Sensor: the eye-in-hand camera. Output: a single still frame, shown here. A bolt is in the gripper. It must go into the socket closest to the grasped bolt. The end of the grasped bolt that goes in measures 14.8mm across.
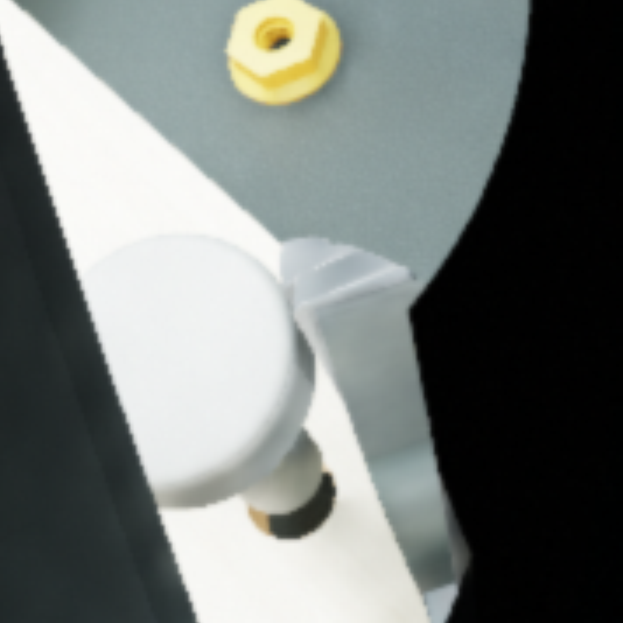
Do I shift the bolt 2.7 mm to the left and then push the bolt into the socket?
Yes. It's already straight, so go ahead.
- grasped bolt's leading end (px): [279, 469]
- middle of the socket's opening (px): [290, 495]
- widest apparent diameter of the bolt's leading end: 92 px
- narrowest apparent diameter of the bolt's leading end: 85 px
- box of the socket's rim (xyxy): [246, 451, 335, 540]
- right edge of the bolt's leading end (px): [324, 465]
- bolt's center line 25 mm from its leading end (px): [232, 425]
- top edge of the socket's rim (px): [289, 450]
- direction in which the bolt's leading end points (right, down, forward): [0.30, 0.45, 0.84]
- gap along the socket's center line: 15.4 mm
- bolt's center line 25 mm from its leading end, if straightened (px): [227, 421]
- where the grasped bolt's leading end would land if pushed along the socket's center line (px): [306, 494]
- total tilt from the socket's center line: 2°
